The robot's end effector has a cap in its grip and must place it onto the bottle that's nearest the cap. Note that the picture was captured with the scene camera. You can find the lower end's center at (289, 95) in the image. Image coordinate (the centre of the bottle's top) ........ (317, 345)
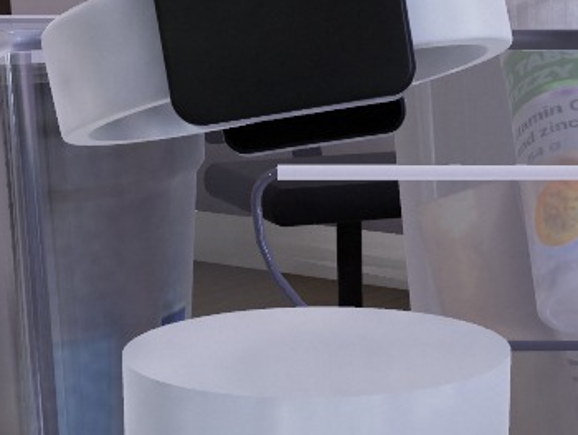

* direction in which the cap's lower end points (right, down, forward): [0.21, 0.97, 0.08]
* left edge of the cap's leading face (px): (65, 144)
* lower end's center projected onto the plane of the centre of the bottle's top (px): (296, 342)
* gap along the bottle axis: 25.9 mm
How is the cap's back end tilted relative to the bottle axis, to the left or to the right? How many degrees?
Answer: left, 11°
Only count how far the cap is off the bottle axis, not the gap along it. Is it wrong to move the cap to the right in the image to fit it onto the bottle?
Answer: No
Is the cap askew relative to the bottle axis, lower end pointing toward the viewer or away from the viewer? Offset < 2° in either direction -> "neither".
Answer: toward
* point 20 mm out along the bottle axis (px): (313, 155)
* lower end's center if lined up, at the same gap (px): (311, 96)
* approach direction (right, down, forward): [0.01, 0.97, 0.26]
